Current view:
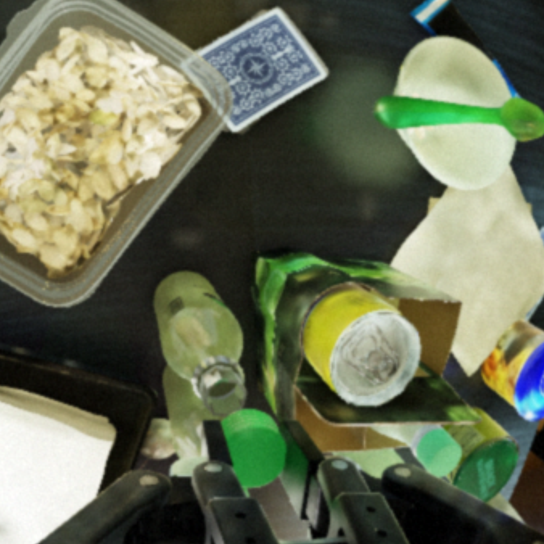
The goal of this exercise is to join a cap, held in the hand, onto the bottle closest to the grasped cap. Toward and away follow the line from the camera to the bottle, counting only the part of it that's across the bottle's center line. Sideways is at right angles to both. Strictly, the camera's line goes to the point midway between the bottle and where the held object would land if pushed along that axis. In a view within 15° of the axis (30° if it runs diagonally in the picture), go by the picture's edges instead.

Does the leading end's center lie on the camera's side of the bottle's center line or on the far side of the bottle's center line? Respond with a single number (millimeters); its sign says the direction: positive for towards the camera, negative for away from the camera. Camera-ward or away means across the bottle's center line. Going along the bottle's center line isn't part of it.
0.1

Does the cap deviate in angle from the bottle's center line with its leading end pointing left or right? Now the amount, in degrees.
1° right

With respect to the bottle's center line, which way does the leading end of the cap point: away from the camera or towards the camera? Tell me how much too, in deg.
9° away

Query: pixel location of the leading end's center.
[245, 437]

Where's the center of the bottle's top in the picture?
[225, 398]

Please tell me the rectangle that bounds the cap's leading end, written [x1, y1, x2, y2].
[214, 407, 277, 465]

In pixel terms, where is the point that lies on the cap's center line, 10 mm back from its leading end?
[250, 449]

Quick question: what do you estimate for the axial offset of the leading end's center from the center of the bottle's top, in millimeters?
34.1

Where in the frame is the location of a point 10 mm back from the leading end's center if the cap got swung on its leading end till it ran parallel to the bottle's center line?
[251, 452]

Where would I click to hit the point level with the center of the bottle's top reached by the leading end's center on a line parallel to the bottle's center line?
[228, 396]

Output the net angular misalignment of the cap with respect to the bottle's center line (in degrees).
9
